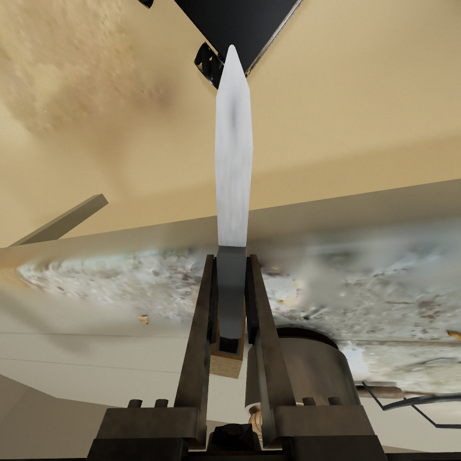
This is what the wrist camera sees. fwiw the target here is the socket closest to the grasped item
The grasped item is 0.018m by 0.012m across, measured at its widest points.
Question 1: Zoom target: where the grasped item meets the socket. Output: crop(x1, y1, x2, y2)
crop(180, 290, 280, 390)
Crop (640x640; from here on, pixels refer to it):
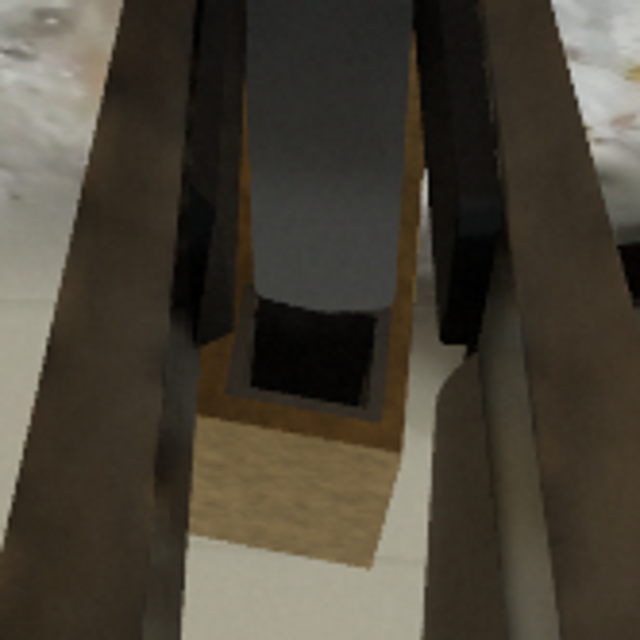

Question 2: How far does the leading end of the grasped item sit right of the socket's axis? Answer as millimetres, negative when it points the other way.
0.7

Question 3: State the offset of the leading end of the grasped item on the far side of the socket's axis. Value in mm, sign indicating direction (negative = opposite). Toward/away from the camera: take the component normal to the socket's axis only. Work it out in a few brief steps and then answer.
Leading end at [327, 265], socket at [310, 350]
Gap along the axis ≈ 33.8 mm
Pushed straight in, it lands at [312, 371]
Its miss has a component of 20.6 px toward the camera
Scale that way ≈ 7.16 px/mm
Offset = 20.6 / 7.16 = 2.9 mm
Answer: -2.9

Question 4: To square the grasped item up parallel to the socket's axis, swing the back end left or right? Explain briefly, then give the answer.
Leading end at [327, 265]
50 mm back along its center line: [330, 46]
If it were straight, that would be at [359, 46]
The difference has a component of 28.8 px left
At about 9.21 px/mm, that's 28.8 / 9.21 = 3.1 mm
Its back end leans asin(3.1 / 50) = 4° that way, so its leading end points right
Answer: right
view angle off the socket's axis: 22°
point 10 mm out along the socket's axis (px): [314, 321]
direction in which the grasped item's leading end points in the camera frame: [0.00, 0.80, 0.60]
